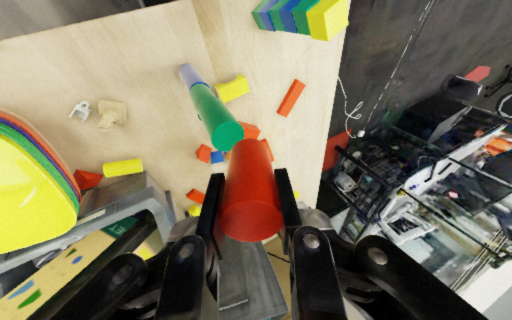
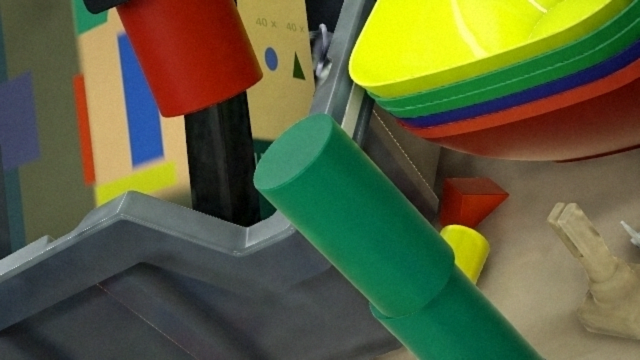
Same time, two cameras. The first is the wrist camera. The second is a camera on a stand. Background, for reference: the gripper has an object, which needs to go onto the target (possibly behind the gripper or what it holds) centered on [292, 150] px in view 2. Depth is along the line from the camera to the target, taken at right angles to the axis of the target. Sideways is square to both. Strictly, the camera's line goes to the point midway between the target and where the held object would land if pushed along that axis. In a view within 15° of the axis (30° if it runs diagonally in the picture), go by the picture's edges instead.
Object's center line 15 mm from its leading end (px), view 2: [191, 44]
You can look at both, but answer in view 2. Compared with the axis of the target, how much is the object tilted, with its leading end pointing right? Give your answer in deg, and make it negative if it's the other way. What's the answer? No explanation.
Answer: -22
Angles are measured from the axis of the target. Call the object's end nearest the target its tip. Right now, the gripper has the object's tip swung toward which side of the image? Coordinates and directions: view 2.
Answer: Left
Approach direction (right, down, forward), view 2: [0.63, 0.65, 0.43]
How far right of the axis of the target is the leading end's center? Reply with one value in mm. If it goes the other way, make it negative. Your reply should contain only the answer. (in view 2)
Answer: -5
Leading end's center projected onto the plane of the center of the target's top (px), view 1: [236, 136]
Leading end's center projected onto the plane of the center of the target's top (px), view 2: [283, 167]
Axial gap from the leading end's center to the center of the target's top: 29 mm
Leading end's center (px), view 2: [213, 96]
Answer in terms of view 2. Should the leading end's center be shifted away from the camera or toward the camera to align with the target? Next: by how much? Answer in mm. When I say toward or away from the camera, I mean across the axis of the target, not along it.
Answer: 4 mm away
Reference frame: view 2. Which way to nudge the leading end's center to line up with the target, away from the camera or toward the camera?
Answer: Away
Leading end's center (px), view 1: [249, 155]
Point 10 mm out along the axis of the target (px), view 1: [232, 143]
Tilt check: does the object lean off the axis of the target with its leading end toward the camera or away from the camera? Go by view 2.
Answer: Toward
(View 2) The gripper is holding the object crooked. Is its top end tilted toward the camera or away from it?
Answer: away
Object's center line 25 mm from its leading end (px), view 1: [250, 176]
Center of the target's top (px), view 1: [228, 137]
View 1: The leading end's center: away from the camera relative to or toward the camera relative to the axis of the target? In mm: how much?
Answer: 3 mm away
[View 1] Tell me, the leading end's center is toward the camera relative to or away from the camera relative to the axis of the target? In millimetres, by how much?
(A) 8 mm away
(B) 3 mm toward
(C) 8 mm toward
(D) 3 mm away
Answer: D
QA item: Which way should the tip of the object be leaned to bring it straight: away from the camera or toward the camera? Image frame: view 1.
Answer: The tip should be leaned 17° toward the camera.
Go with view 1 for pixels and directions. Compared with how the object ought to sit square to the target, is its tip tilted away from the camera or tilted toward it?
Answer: Away from the camera
